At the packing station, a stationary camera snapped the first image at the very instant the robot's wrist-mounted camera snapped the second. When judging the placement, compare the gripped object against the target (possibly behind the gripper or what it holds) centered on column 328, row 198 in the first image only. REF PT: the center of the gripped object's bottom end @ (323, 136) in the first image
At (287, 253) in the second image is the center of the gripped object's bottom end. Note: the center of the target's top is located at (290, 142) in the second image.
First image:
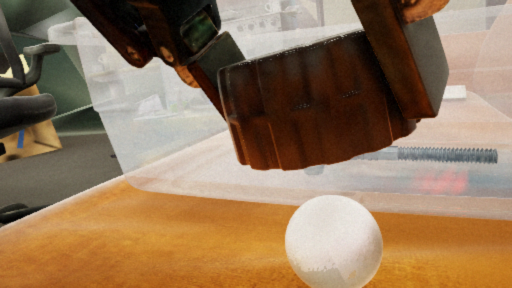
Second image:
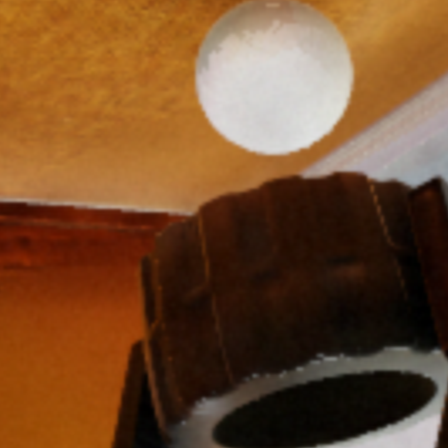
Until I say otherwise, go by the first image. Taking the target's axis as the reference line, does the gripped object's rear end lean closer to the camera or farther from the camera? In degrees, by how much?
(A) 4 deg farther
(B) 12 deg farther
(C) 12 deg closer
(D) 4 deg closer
D
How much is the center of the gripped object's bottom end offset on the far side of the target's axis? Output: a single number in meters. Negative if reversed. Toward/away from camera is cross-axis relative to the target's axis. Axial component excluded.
-0.007
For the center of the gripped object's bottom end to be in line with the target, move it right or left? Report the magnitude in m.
0.000 m
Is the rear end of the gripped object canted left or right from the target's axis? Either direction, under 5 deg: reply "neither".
Left
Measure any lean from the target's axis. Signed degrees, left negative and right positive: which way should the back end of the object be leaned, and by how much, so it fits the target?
+7°
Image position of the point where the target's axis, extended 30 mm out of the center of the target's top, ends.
(321, 120)
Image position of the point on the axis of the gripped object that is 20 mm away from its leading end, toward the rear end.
(310, 79)
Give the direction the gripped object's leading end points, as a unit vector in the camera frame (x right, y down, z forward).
[0.26, 0.94, 0.24]
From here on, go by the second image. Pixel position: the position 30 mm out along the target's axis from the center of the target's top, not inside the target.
(325, 273)
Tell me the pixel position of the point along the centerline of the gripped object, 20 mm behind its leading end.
(310, 350)
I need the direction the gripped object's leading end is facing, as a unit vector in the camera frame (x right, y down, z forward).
[-0.16, -0.75, 0.64]
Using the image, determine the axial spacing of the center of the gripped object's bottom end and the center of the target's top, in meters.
0.025
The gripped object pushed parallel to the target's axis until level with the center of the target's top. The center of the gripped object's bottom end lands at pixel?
(260, 144)
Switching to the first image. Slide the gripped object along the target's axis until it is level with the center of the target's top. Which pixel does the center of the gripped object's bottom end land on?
(330, 206)
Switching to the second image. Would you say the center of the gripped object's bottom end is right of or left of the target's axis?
Left
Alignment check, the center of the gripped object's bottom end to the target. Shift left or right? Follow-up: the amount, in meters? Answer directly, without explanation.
0.007 m right
